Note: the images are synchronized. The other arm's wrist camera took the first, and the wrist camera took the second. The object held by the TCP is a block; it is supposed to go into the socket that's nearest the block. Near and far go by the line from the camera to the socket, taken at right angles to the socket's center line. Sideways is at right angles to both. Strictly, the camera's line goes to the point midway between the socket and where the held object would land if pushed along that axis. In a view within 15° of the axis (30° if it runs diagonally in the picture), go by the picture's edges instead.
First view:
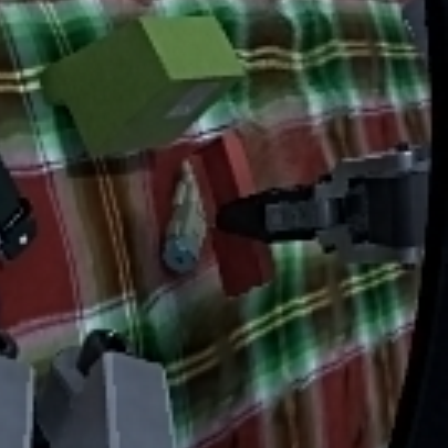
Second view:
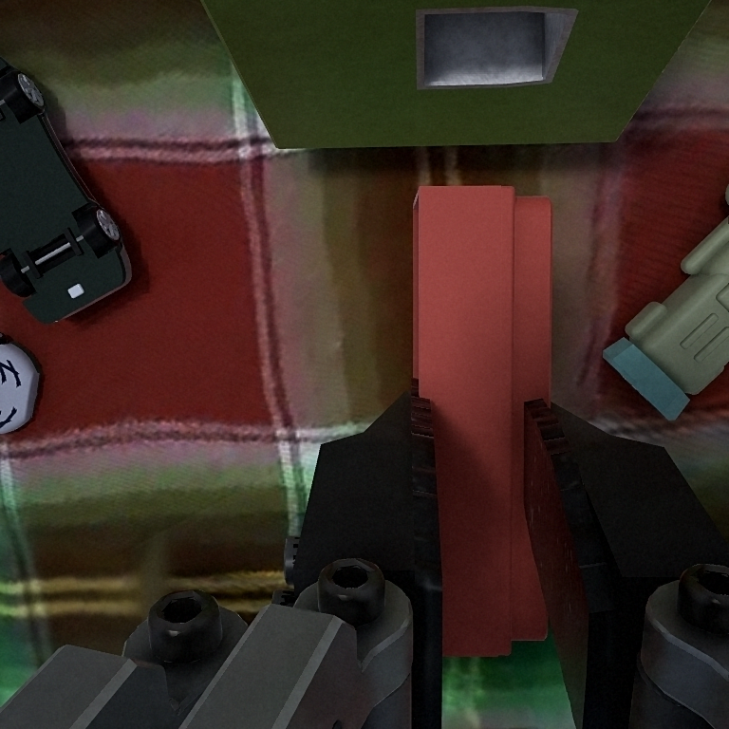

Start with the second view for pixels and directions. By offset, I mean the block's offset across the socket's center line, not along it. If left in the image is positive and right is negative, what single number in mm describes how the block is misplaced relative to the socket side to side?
+2 mm
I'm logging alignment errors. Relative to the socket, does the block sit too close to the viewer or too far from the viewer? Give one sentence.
It sits too close to the viewer.
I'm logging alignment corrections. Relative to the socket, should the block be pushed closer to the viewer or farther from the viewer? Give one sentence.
It should be pushed farther from the viewer.
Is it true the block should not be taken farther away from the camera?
No
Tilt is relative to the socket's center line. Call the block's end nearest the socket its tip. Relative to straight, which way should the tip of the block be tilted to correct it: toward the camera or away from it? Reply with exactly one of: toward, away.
away
